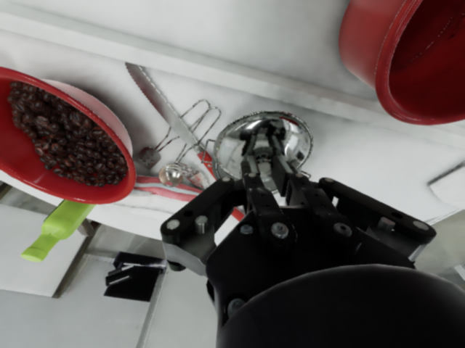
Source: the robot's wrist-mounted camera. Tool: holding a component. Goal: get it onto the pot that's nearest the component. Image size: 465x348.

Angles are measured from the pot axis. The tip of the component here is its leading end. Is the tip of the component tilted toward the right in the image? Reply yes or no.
no
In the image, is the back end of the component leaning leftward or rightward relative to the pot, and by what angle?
Rightward, 2.0°
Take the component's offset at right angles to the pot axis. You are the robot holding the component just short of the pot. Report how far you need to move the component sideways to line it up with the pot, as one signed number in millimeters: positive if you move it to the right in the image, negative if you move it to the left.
-7.7 mm
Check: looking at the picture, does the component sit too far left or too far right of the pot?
Too far right
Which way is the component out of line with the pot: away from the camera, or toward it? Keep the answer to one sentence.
It is out of line toward the camera.
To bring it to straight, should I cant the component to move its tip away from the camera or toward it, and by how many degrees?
Tip away from the camera, 9.6°
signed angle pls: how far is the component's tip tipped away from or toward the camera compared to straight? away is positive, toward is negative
-9.6°
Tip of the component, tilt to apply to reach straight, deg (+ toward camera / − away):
-9.6°
